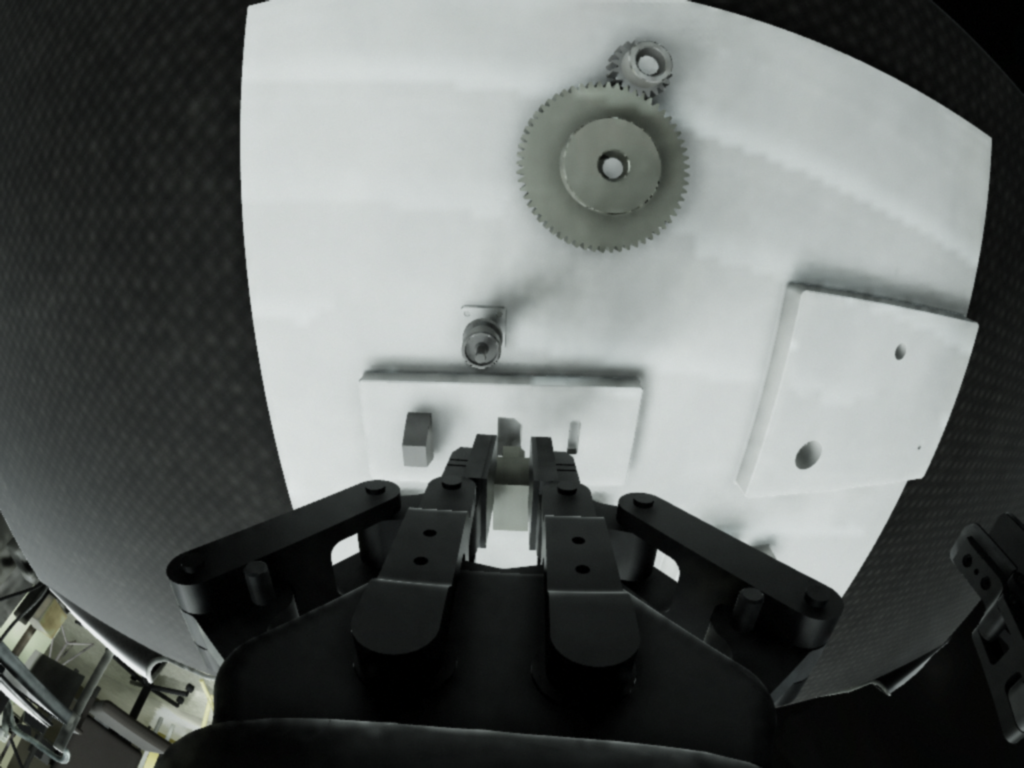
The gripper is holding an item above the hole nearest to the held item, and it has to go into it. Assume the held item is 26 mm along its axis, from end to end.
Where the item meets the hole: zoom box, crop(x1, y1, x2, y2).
crop(450, 390, 600, 540)
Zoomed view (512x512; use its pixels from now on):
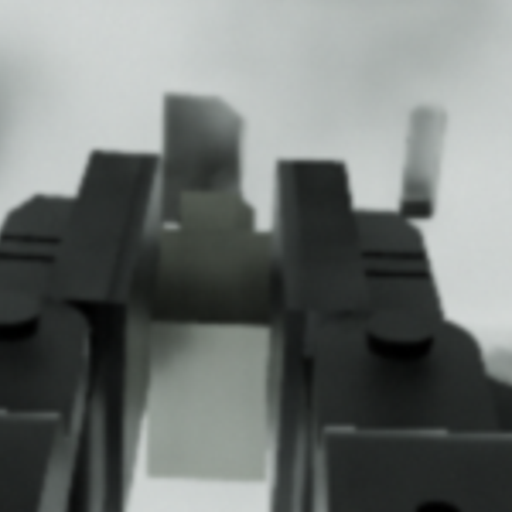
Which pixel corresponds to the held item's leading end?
[217, 252]
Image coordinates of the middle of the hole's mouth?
[203, 161]
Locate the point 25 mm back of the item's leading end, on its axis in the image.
[208, 398]
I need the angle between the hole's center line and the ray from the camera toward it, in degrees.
31 degrees
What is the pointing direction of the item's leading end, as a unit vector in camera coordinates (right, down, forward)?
[0.04, -0.44, 0.90]
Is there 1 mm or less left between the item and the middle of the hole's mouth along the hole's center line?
no
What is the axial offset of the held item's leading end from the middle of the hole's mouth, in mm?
18.2 mm
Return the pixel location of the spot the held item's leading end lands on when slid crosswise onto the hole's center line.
[206, 244]
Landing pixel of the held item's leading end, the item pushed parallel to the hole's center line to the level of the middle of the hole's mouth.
[214, 169]
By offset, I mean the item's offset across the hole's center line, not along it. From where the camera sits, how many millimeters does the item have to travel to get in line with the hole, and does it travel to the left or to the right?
1.3 mm, to the left
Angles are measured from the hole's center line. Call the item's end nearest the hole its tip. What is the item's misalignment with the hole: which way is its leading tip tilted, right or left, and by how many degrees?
Right, 3 degrees
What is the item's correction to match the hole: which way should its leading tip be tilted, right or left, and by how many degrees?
Left, 3 degrees
